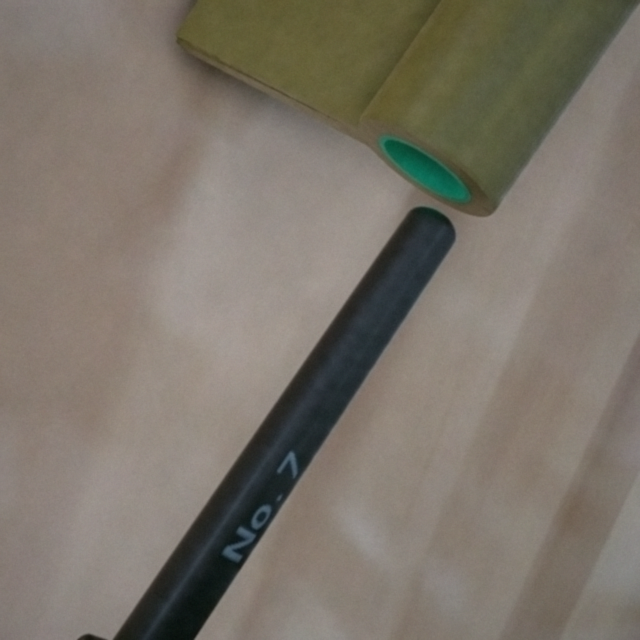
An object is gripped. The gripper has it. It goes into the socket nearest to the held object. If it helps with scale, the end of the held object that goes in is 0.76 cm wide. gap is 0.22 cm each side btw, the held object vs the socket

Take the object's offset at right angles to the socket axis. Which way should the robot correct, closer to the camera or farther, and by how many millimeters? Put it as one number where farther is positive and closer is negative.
-1.3 mm
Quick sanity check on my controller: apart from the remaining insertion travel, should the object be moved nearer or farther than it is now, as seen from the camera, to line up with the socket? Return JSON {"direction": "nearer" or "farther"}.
{"direction": "nearer"}
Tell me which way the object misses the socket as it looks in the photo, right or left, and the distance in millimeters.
Right, 4.8 millimeters
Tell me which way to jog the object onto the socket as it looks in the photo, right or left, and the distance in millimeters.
Left, 4.8 millimeters
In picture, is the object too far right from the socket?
Yes
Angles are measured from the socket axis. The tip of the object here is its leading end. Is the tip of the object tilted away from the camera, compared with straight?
Yes
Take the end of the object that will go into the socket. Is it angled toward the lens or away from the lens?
Away from the lens
